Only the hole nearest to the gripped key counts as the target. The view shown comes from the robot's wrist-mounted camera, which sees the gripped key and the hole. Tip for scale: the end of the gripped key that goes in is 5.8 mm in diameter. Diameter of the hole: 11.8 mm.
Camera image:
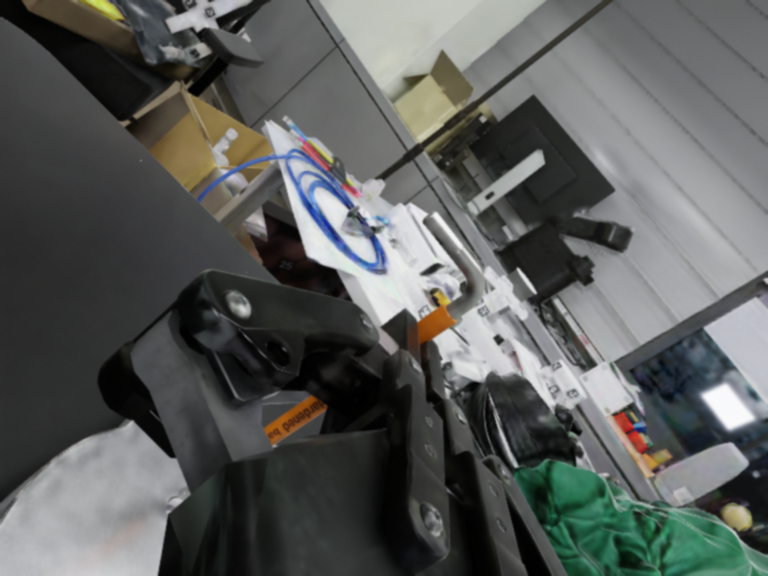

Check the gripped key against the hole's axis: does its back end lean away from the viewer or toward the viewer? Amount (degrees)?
2° toward

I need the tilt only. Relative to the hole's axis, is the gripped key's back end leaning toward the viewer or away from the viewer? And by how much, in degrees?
2° toward

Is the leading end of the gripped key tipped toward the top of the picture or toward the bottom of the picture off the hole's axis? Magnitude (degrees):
0°

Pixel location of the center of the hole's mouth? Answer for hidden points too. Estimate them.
(179, 511)

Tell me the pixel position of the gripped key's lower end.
(182, 495)

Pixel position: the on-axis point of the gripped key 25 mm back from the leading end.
(221, 468)

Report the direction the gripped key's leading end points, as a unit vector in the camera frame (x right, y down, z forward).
[-0.76, 0.56, 0.32]

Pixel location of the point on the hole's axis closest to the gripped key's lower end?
(187, 505)

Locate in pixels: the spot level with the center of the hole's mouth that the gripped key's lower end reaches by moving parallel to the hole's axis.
(173, 501)

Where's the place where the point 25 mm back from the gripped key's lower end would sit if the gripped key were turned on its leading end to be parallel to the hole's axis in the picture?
(222, 467)
